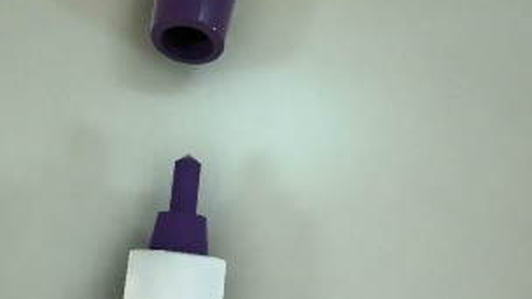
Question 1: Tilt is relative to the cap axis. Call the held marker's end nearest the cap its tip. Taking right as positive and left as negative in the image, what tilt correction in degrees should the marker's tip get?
3.8°

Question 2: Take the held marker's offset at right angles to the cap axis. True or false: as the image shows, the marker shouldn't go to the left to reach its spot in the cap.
False

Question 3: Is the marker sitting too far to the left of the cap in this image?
No

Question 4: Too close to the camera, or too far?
Too close.
